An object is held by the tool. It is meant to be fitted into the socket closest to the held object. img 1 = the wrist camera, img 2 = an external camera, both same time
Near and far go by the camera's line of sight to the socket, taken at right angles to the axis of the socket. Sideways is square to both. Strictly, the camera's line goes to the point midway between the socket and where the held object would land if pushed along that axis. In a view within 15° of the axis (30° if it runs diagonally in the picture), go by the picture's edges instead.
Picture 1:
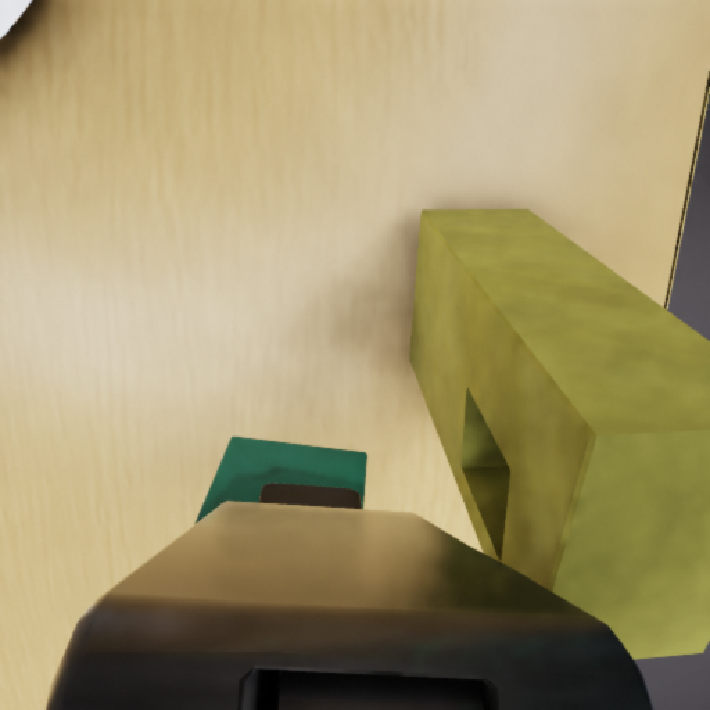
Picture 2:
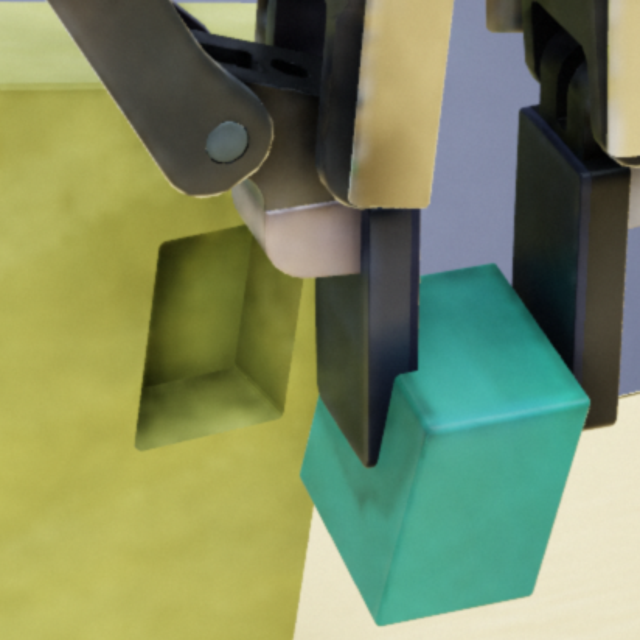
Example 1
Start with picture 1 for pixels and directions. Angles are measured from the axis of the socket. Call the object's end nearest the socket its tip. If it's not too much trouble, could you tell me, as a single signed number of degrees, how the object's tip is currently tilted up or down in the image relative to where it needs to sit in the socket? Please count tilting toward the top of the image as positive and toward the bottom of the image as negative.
-10°
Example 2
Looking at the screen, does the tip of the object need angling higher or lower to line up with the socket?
Higher
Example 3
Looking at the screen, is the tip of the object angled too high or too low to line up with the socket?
Too low
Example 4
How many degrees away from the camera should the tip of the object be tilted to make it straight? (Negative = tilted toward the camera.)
5°
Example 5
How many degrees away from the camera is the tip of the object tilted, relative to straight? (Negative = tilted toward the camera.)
-5°
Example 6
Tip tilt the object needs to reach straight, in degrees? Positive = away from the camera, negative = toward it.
+5°
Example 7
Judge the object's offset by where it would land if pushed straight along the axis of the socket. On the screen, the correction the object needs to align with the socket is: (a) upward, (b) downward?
(a) upward
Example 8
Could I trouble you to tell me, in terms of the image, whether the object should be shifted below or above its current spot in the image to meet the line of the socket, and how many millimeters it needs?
Above, 13.3 mm
